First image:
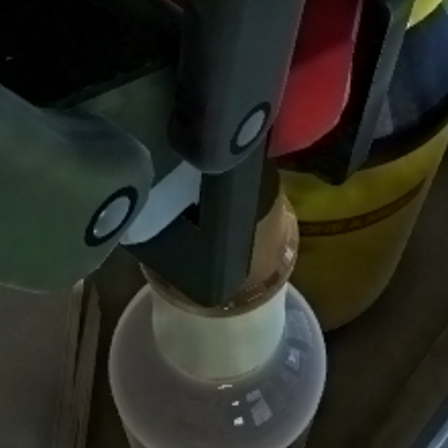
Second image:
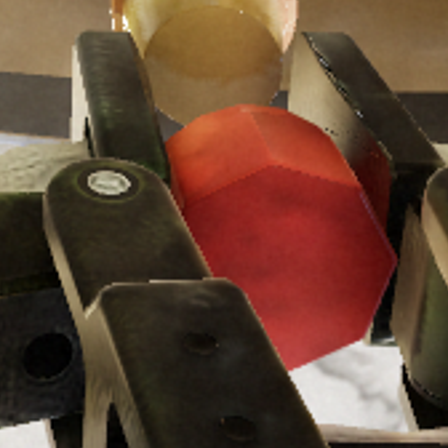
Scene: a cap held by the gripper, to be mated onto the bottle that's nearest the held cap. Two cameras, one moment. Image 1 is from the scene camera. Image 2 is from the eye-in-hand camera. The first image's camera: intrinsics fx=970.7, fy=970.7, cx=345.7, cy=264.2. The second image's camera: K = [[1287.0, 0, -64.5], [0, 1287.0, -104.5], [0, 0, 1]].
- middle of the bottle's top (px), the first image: [217, 178]
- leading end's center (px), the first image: [251, 81]
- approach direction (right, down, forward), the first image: [-0.12, 0.40, 0.91]
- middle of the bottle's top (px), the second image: [212, 69]
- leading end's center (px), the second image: [246, 201]
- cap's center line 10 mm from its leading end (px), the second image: [267, 248]
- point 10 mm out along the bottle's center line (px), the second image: [217, 106]
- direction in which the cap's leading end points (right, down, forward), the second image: [0.01, -0.26, 0.97]
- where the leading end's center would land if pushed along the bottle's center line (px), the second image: [228, 94]
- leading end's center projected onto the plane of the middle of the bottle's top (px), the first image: [246, 182]
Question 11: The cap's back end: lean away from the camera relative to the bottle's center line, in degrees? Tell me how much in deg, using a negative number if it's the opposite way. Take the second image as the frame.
-3.0
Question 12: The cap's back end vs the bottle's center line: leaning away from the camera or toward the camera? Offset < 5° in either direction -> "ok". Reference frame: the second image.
ok
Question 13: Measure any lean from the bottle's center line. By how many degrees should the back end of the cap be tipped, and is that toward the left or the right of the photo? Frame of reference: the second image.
7.6°, toward the left.
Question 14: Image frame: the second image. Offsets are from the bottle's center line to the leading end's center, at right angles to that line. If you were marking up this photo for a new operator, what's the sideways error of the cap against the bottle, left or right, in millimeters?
Right, 1.5 mm
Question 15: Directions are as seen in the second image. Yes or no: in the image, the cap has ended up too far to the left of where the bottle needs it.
No
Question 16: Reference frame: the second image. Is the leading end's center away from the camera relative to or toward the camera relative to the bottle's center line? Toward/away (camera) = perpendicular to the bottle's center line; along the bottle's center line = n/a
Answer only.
away
